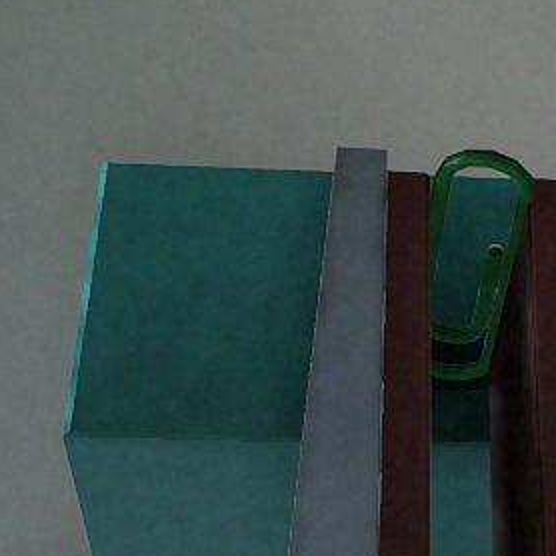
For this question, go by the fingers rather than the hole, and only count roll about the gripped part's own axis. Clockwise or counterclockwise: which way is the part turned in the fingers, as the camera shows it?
clockwise
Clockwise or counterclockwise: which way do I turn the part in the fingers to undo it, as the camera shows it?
counterclockwise
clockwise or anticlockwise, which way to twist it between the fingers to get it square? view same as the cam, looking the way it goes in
anticlockwise
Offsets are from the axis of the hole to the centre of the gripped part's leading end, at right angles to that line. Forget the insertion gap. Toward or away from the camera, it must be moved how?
Away from the camera
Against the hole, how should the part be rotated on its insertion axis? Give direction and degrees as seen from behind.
Anticlockwise 12°
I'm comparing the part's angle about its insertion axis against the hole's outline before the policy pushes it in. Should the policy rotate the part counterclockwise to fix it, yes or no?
Yes.
